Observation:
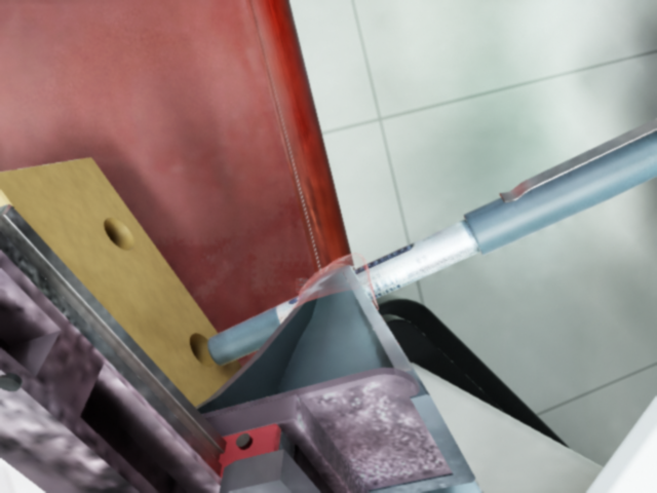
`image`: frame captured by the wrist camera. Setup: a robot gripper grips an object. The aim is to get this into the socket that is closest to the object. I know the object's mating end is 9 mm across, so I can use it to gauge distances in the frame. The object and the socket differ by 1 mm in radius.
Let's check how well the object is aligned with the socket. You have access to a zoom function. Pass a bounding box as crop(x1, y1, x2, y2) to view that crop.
crop(170, 290, 290, 410)
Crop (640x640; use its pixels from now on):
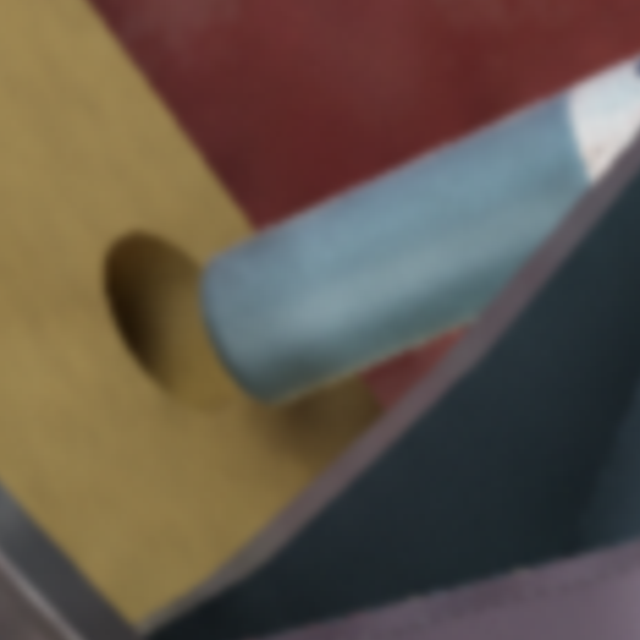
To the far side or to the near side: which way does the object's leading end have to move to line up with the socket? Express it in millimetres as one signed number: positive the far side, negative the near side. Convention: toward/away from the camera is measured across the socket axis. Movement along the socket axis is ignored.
3.3
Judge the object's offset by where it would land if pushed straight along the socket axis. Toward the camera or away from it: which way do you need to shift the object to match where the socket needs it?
Away
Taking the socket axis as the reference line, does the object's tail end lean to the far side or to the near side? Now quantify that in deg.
far side, 7°
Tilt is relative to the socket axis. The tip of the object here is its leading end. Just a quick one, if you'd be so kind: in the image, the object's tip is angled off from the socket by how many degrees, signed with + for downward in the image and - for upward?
-8°
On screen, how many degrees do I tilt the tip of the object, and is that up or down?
8°, down
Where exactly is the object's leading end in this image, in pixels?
(236, 333)
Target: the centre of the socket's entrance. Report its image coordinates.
(176, 321)
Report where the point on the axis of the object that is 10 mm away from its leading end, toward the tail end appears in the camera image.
(403, 259)
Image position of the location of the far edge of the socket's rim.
(221, 293)
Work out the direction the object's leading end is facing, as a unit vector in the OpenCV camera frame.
[-0.89, 0.42, 0.17]
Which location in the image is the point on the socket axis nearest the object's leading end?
(239, 280)
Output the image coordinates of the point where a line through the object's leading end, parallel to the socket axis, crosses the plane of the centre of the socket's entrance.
(172, 375)
